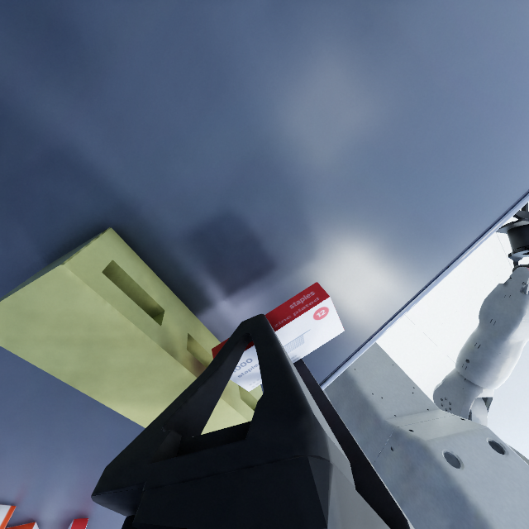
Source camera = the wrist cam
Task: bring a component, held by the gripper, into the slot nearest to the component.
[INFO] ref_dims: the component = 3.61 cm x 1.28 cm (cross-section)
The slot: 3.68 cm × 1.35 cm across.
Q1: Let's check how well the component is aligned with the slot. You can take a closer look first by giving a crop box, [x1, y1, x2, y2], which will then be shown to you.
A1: [160, 280, 400, 520]
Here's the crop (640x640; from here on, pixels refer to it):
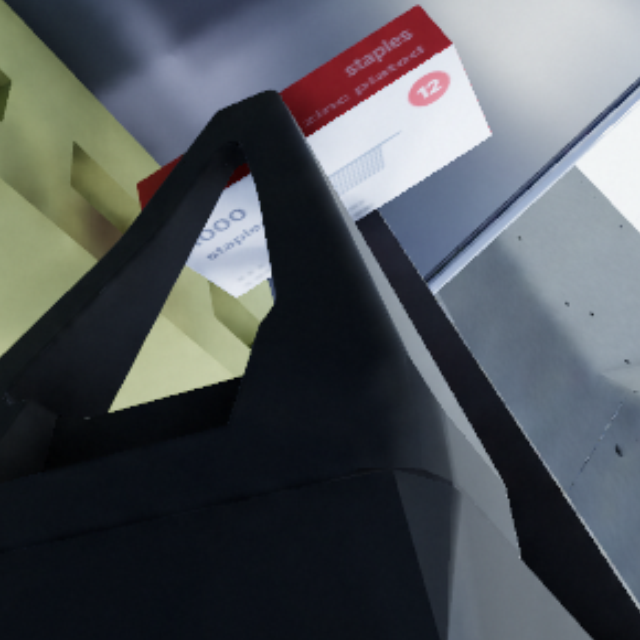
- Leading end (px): (188, 244)
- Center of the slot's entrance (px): (122, 209)
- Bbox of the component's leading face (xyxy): [134, 183, 236, 299]
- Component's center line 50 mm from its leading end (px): (387, 116)
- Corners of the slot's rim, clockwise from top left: (73, 140), (164, 228), (169, 276), (70, 185)
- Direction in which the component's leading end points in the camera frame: [-0.84, 0.54, 0.00]
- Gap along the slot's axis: 12.0 mm
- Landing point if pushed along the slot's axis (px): (139, 273)
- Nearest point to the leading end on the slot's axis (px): (167, 181)
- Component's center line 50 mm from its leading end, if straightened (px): (390, 121)

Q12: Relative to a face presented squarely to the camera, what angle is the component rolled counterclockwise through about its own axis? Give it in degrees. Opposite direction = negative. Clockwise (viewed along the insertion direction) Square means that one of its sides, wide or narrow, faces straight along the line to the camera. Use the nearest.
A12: -33

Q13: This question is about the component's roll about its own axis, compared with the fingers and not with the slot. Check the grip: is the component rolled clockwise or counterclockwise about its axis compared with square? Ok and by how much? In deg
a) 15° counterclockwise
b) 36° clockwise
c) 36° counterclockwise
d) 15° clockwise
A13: a

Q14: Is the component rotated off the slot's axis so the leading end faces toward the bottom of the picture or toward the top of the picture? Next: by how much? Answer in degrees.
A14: Down, 1°

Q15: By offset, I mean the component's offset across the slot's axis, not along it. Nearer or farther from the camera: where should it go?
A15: farther

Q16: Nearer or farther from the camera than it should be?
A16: nearer

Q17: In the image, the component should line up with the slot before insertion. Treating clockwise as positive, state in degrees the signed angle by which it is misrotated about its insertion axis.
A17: -10°

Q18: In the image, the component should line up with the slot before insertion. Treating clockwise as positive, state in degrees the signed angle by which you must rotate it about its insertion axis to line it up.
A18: +10°
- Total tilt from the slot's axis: 1°
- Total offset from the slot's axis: 14.5 mm
